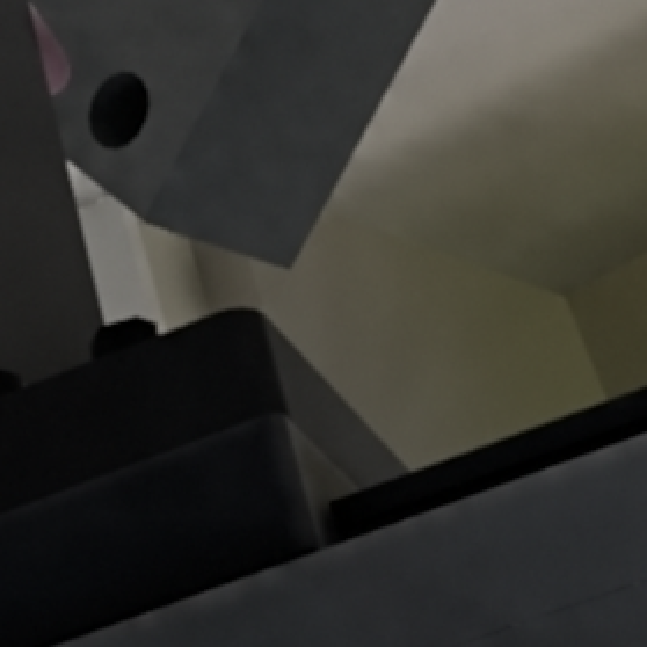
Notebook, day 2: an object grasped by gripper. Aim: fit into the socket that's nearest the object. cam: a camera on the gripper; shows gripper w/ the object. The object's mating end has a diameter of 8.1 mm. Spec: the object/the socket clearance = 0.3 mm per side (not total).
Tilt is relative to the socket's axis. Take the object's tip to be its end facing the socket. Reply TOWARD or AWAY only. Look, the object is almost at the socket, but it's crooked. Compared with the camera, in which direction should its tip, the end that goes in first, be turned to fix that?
TOWARD

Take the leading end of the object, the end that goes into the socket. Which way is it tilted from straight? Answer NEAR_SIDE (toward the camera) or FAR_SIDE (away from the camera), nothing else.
FAR_SIDE

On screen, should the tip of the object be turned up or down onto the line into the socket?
up

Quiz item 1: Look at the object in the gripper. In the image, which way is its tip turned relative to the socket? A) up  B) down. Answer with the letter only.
B

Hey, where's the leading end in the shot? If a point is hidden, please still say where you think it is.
(54, 81)

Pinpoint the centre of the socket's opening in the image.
(118, 110)

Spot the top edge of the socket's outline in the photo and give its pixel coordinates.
(132, 72)

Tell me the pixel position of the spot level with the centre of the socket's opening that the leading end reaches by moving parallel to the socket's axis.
(121, 106)

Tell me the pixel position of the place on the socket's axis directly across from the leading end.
(51, 84)
